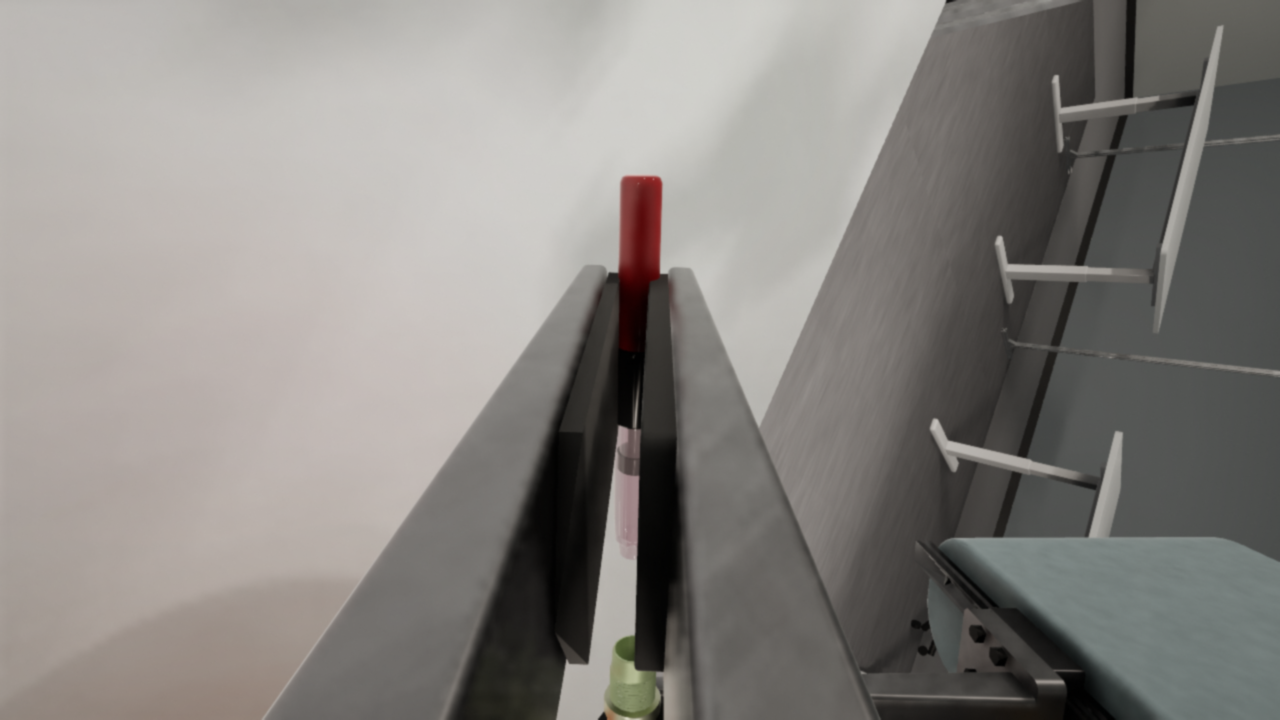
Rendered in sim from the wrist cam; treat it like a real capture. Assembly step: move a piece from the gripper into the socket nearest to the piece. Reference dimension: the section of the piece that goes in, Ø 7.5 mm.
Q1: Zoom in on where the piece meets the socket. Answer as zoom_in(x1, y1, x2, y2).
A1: zoom_in(450, 350, 820, 720)
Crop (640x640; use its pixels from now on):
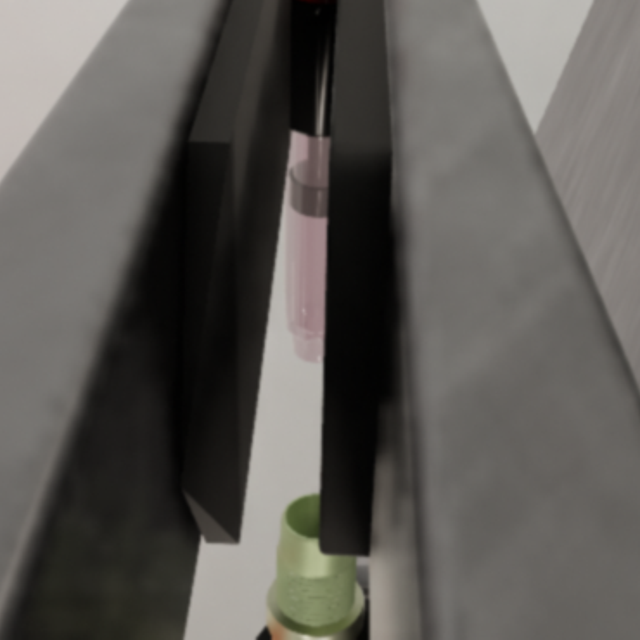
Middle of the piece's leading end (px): [316, 346]
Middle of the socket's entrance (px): [317, 516]
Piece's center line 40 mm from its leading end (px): [323, 26]
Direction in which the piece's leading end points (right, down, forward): [-0.02, 0.93, 0.38]
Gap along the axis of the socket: 17.3 mm
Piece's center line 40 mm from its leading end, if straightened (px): [325, 3]
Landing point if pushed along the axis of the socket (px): [312, 481]

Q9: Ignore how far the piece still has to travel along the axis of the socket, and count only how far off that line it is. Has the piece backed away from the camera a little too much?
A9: Yes

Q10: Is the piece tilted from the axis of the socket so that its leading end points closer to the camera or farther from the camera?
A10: Farther

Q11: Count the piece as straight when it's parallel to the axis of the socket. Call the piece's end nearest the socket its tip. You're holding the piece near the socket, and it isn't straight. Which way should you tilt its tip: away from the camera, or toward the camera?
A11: toward
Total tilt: 13 degrees
